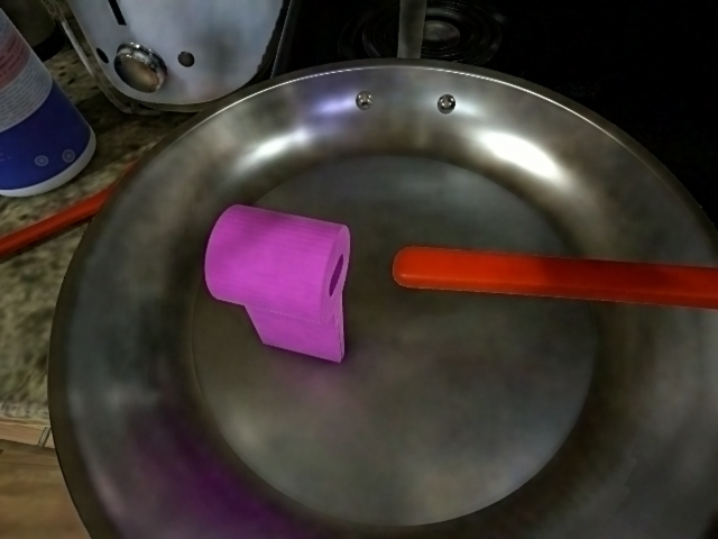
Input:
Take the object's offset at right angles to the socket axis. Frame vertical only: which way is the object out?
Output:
Toward the top

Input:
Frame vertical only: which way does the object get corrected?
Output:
Toward the bottom

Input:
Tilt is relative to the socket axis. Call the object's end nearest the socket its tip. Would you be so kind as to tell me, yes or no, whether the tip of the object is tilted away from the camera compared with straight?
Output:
Yes

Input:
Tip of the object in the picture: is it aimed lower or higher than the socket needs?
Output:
lower

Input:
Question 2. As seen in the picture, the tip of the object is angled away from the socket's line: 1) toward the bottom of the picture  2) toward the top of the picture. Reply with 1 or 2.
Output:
1

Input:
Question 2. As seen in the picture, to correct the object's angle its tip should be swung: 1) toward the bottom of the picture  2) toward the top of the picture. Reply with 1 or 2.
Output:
2
